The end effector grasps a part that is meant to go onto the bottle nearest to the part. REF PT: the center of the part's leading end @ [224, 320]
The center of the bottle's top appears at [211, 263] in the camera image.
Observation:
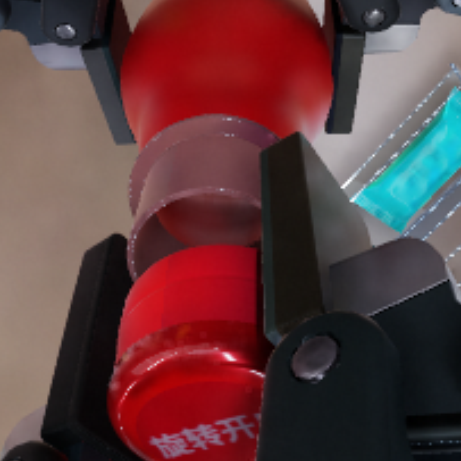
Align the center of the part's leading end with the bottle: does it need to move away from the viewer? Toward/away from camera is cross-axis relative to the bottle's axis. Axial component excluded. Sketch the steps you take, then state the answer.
Leading end at [224, 320], bottle at [211, 263]
Gap along the axis ≈ 2.9 mm
Pushed straight on, it lands at [225, 307]
Its miss has a component of 42.6 px away from the viewer
Scale that way ≈ 5.59 px/mm
Offset = 42.6 / 5.59 = 7.6 mm
=> no
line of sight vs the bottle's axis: 36 degrees
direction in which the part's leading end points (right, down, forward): [0.01, -0.61, 0.79]
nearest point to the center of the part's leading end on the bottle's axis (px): [210, 276]
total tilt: 4 degrees
